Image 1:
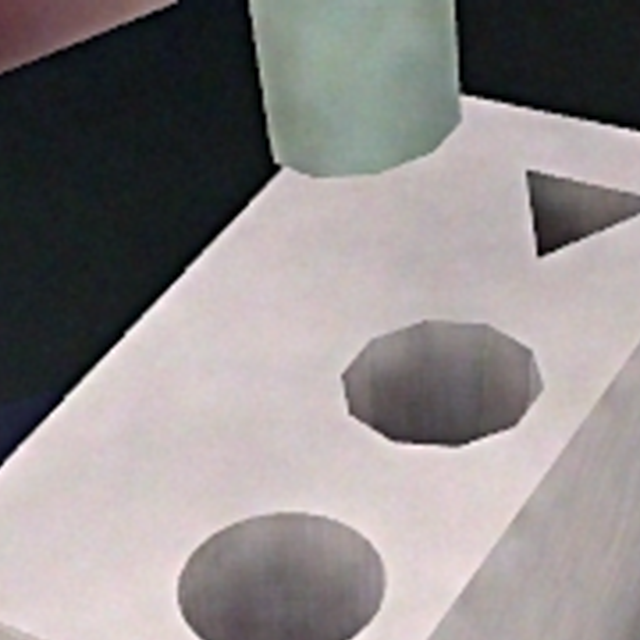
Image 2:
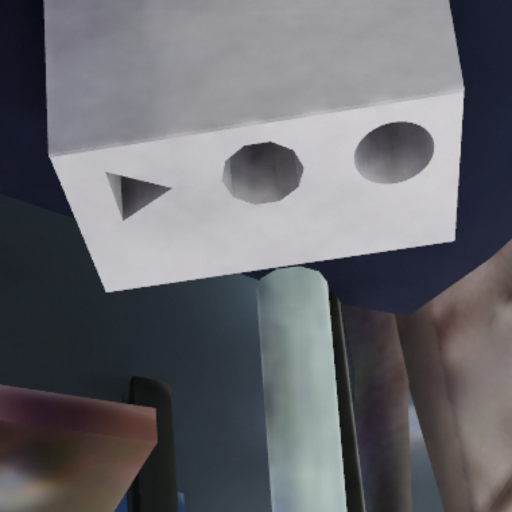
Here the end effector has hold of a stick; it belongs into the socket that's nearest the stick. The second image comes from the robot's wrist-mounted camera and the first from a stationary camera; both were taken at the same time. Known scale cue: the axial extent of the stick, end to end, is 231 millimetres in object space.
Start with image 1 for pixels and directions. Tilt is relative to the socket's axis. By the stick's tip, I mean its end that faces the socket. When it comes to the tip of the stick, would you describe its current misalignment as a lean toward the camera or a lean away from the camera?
Toward

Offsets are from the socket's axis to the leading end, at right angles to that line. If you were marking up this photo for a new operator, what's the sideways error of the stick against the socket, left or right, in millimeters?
Left, 5.5 mm

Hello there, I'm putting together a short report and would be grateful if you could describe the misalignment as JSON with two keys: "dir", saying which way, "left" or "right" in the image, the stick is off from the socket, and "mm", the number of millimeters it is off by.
{"dir": "left", "mm": 5.5}

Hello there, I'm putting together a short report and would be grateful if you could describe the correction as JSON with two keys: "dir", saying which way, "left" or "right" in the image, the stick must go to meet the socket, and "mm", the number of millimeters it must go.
{"dir": "right", "mm": 5.5}

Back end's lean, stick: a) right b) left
b
